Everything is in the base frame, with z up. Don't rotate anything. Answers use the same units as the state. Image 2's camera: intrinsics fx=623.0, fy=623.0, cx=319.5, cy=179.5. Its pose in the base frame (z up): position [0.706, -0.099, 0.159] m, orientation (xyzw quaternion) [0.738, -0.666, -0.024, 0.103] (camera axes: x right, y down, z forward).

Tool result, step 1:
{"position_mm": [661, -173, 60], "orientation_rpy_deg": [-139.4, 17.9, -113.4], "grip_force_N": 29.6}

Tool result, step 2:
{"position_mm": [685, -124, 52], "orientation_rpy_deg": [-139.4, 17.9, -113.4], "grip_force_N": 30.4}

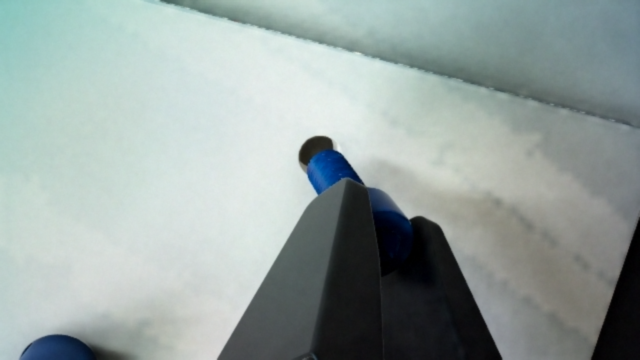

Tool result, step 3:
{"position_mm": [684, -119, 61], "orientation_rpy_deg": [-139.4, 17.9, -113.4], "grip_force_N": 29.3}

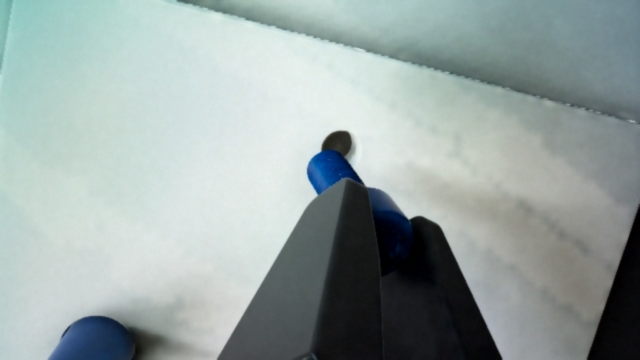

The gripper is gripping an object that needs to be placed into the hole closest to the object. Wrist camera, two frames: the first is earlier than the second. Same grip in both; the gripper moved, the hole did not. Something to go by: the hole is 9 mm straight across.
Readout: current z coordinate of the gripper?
61 mm
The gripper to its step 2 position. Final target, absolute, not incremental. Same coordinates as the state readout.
[685, -124, 52]
